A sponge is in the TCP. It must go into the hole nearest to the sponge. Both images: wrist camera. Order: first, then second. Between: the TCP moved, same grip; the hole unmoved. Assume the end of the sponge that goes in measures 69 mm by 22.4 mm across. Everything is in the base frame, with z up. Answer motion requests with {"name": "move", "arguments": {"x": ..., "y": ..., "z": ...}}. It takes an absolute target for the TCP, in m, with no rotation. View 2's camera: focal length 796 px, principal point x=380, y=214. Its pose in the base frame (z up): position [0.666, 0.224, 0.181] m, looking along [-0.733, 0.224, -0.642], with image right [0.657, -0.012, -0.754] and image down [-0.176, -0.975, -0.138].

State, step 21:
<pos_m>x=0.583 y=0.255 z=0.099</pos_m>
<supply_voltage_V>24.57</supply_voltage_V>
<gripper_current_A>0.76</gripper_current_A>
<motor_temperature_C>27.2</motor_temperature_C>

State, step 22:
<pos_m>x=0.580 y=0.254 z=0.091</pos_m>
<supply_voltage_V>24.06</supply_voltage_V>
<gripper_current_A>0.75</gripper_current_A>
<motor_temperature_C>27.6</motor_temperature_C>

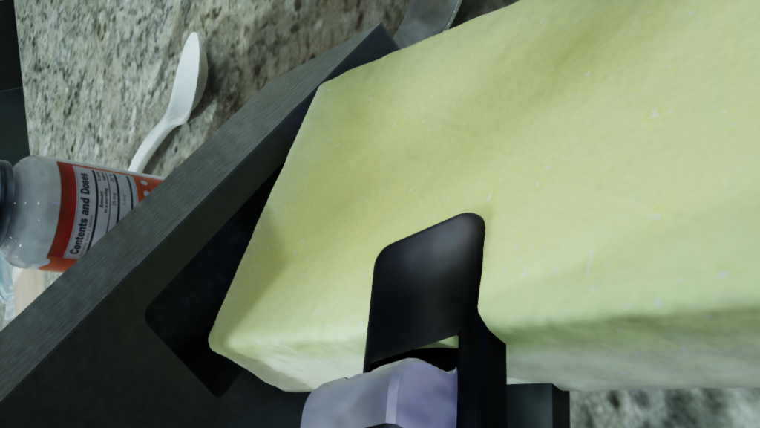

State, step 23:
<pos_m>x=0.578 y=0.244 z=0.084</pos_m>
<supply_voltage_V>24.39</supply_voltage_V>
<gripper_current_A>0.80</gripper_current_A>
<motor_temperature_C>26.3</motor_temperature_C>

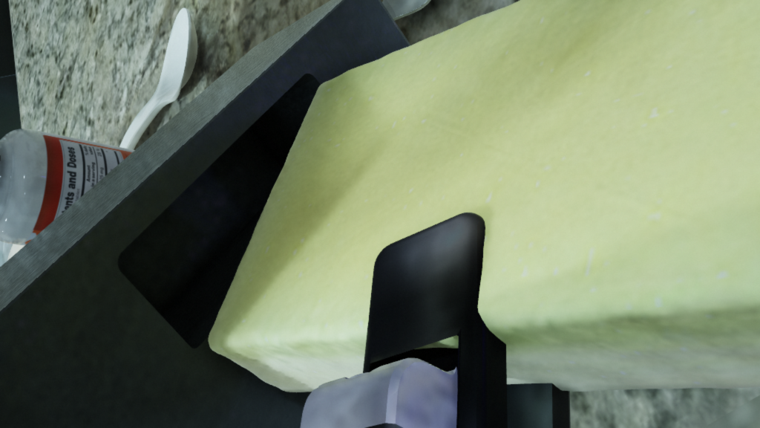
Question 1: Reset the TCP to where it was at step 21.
{"name": "move", "arguments": {"x": 0.583, "y": 0.255, "z": 0.099}}

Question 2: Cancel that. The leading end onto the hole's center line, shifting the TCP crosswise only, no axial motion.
{"name": "move", "arguments": {"x": 0.578, "y": 0.253, "z": 0.087}}

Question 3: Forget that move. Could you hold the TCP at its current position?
{"name": "move", "arguments": {"x": 0.578, "y": 0.244, "z": 0.084}}
